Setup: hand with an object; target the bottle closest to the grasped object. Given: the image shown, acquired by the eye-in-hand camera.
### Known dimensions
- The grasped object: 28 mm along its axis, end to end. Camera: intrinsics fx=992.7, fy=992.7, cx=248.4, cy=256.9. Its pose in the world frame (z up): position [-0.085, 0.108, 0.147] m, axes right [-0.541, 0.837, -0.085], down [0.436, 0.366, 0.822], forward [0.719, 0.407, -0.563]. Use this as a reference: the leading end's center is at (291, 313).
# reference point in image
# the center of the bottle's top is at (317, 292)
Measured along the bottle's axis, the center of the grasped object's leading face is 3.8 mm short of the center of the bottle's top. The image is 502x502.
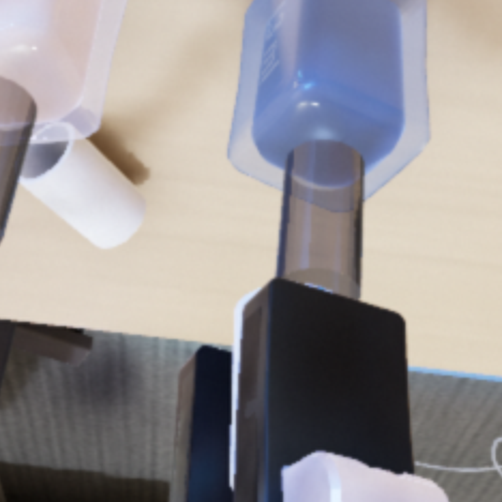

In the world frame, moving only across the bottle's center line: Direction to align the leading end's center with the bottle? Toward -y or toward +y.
+y
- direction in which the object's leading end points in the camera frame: [0.03, -0.82, 0.57]
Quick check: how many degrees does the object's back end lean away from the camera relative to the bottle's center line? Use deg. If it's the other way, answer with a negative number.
0
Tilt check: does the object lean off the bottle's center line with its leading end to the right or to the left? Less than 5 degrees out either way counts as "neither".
neither
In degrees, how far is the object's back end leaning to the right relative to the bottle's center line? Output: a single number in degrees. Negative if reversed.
3
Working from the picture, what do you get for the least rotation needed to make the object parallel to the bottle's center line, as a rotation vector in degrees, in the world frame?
[3, 2, 0]
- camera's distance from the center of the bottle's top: 15.1 cm
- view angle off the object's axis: 59 degrees
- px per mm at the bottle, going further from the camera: 3.6
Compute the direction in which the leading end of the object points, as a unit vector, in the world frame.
[0.03, -0.05, -1.00]
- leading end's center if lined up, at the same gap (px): (316, 313)
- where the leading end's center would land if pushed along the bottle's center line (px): (293, 292)
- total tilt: 3 degrees
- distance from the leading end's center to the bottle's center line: 3.7 mm
